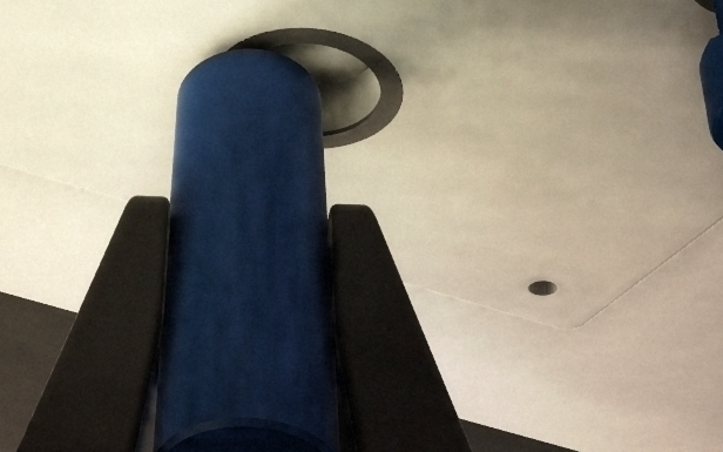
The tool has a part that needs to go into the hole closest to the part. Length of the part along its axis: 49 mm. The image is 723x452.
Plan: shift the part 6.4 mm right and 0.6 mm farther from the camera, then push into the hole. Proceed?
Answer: Not yet. Swing the part's tail end 4.0° left and 10.0° farther from the camera, pivoting on its leading end. Then make that move, and push it straight in.
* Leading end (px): (248, 101)
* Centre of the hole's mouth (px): (305, 91)
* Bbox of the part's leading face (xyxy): [177, 45, 320, 152]
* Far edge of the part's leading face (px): (246, 152)
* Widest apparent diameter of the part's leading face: 144 px
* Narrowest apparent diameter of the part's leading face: 107 px
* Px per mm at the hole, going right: 8.7
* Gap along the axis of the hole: 2.6 mm
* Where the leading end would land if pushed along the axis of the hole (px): (250, 83)
